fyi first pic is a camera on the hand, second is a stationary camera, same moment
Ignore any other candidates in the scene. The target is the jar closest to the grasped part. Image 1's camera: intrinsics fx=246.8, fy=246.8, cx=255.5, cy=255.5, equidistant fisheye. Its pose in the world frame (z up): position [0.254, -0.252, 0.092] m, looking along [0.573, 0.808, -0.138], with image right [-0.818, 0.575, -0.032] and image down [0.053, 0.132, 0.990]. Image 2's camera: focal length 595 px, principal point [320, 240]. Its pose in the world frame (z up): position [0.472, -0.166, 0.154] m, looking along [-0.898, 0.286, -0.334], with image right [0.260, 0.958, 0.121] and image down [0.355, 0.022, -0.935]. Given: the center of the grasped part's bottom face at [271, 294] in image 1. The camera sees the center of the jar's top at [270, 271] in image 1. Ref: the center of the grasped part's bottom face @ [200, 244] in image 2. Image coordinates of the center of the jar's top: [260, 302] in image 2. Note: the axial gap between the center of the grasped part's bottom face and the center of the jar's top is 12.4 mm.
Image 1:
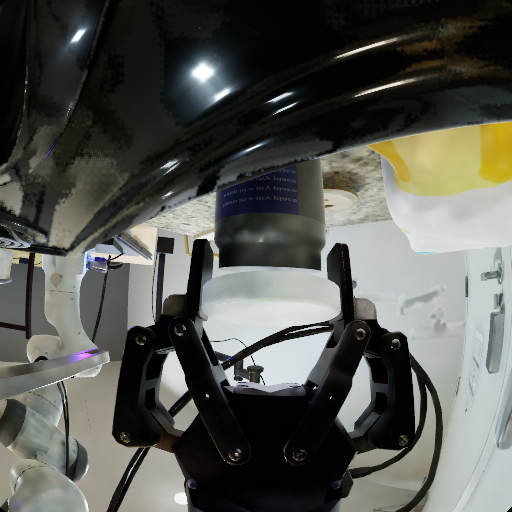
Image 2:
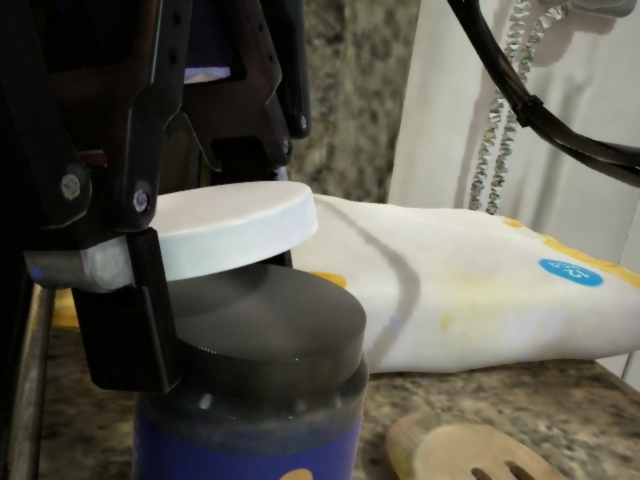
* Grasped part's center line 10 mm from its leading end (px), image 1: [270, 314]
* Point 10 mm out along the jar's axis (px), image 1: [269, 289]
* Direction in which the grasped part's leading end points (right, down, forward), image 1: [0.04, -0.91, 0.41]
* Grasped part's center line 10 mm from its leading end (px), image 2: [192, 209]
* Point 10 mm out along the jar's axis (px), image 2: [264, 269]
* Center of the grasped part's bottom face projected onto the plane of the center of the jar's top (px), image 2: [197, 285]
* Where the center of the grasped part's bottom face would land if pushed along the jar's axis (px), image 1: [271, 268]

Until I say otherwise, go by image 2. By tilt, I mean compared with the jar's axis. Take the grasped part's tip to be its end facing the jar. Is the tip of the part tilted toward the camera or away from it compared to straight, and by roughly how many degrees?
Toward the camera, 7°

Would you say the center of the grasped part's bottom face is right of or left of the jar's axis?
Left

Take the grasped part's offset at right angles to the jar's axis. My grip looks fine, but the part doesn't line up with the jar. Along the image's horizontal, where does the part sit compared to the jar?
To the left of it.

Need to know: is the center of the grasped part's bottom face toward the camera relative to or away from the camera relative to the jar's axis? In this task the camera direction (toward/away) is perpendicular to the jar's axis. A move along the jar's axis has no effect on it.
Away

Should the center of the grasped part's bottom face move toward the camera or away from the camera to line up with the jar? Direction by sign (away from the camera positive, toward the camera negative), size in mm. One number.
-8.5

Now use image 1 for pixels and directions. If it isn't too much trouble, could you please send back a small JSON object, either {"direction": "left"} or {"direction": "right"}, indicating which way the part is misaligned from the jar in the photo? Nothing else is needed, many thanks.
{"direction": "right"}

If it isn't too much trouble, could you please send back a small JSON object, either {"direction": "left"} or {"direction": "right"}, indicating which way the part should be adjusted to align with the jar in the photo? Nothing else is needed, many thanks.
{"direction": "left"}
